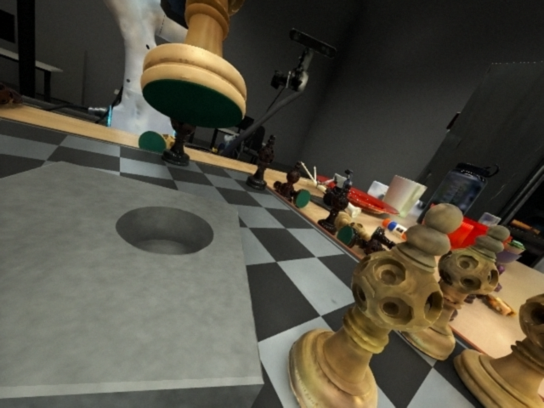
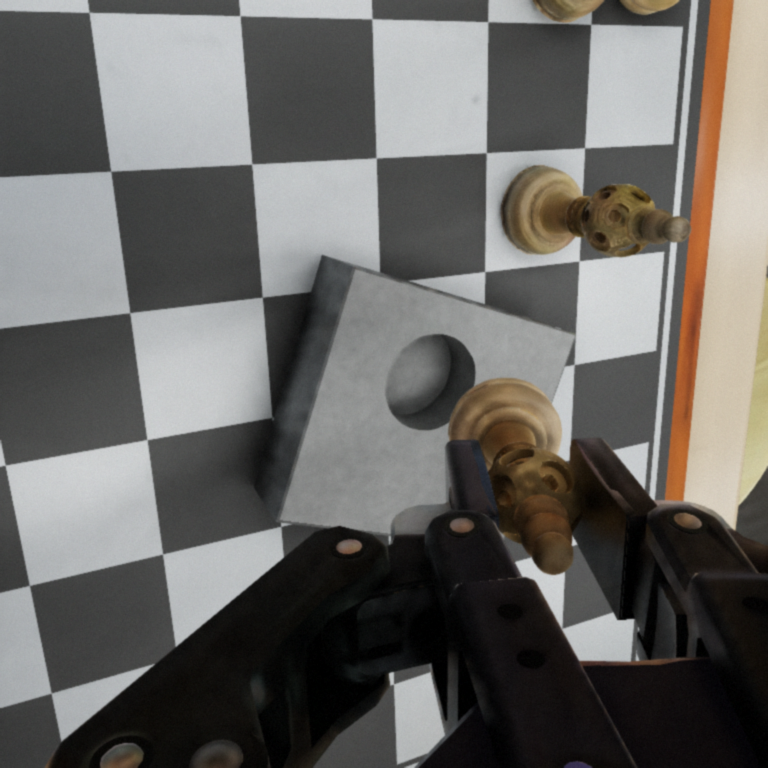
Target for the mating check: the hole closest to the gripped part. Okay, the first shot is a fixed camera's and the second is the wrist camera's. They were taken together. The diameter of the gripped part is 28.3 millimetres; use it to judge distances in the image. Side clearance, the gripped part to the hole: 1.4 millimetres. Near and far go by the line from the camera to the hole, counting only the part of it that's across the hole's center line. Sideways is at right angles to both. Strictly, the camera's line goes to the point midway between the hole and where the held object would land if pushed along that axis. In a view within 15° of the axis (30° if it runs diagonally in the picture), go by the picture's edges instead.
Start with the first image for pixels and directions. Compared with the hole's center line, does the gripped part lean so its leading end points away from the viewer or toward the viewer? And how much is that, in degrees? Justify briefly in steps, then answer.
If it were straight, the gripped part would be seen about 89° from end-on
It's seen about 112° from end-on
Its tail end leans 112 - 89 = 23° away from the viewer, so its leading end points toward the viewer
So: 23° toward

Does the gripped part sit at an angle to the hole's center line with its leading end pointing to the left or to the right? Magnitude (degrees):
6° right
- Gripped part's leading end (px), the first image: (196, 110)
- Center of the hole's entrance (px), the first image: (170, 227)
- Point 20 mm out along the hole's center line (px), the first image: (182, 175)
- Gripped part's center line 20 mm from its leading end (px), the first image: (203, 44)
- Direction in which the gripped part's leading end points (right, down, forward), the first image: [-0.10, 0.99, -0.02]
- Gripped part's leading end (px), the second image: (501, 426)
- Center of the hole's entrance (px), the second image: (431, 382)
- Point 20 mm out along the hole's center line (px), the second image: (463, 401)
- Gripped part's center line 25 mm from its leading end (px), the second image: (515, 466)
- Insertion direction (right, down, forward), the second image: [-0.40, -0.27, 0.87]
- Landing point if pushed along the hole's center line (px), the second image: (431, 384)
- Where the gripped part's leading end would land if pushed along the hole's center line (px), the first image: (169, 226)
